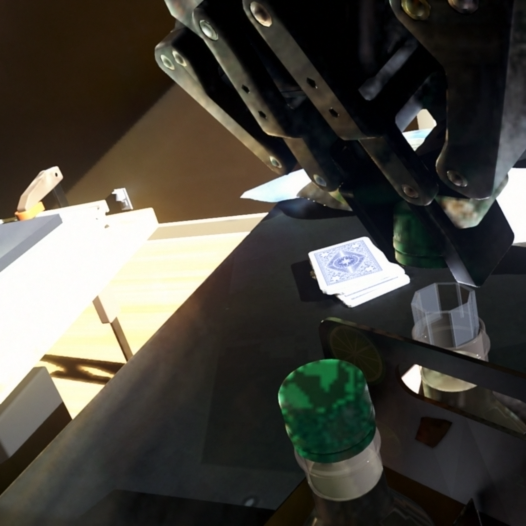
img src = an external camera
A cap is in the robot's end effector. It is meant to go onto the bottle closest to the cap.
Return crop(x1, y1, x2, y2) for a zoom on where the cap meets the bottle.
crop(380, 200, 520, 340)
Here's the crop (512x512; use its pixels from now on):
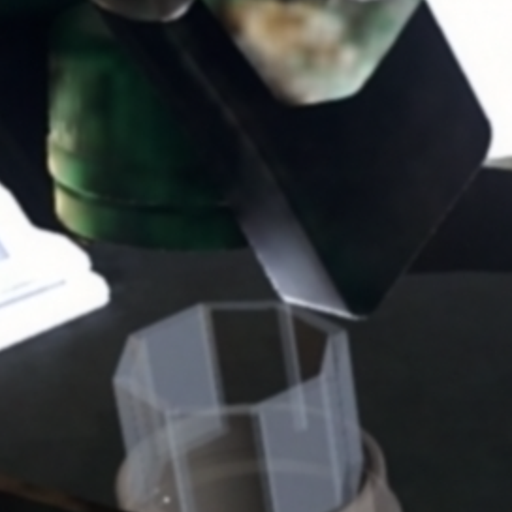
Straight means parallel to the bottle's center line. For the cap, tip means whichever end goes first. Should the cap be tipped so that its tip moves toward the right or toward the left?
Its tip should move toward the right.
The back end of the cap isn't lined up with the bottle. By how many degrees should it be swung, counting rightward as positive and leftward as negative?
-7°
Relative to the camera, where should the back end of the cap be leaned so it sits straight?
Toward the camera
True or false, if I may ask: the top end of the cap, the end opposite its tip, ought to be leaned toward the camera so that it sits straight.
True
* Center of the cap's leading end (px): (203, 206)
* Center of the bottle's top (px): (230, 356)
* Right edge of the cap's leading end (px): (355, 201)
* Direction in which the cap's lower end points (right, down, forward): [0.11, 0.95, 0.29]
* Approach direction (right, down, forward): [0.26, 0.88, 0.41]
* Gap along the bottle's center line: 15.3 mm
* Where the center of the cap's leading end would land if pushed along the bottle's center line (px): (227, 355)
